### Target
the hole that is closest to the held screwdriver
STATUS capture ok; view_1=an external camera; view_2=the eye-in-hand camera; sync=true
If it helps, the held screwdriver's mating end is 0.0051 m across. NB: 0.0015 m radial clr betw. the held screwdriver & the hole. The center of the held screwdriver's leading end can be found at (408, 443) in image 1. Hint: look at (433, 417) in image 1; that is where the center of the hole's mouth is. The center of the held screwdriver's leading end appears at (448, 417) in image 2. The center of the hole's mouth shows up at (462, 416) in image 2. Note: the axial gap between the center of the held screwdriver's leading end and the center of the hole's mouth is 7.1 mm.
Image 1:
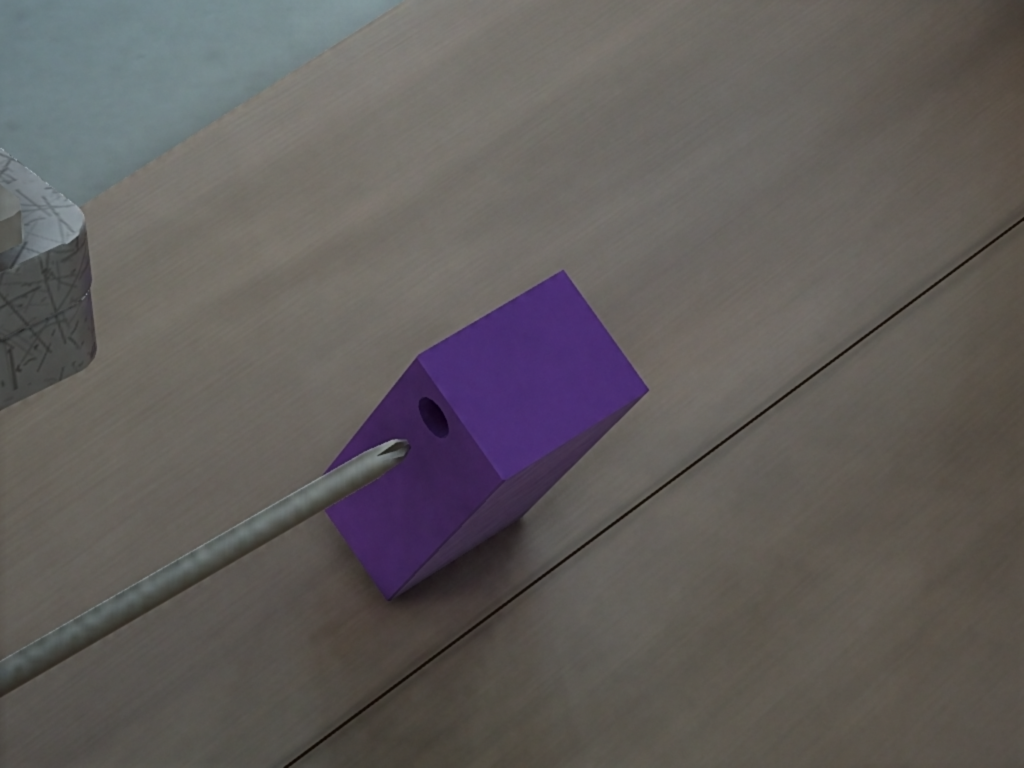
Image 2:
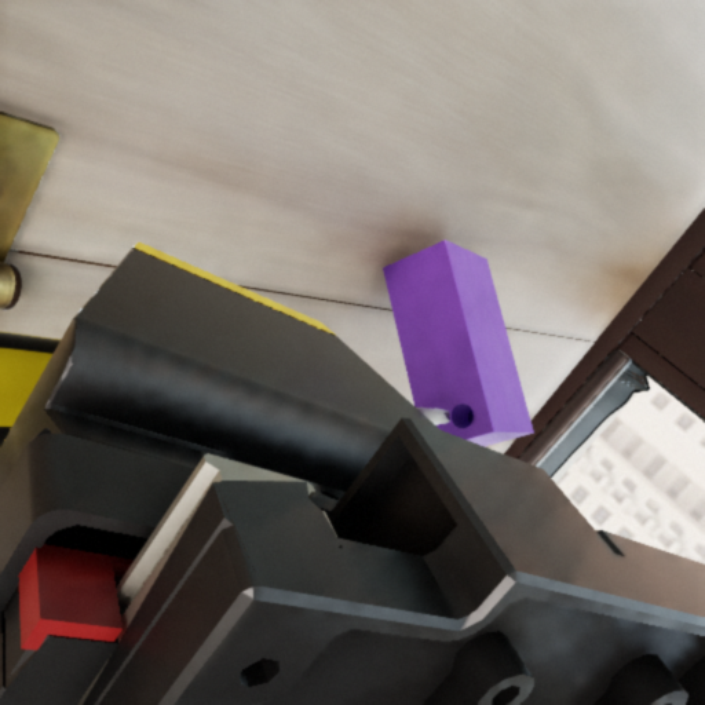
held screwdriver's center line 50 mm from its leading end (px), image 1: (175, 577)
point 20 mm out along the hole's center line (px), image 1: (345, 470)
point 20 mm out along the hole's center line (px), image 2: (433, 414)
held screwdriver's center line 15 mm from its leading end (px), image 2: (426, 415)
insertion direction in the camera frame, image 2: [0.57, 0.10, 0.82]
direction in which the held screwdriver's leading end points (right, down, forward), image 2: [0.55, 0.10, 0.83]
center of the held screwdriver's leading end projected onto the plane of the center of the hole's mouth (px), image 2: (458, 417)
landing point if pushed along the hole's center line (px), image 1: (439, 425)
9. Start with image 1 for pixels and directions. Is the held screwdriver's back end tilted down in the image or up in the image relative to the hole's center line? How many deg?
up, 1°
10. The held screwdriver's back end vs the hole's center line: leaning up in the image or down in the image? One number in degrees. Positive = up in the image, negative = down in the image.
1
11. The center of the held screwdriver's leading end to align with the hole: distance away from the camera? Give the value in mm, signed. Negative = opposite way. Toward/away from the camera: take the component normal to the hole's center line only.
0.4
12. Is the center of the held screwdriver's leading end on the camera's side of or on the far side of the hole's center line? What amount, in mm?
camera's side, 0.4 mm
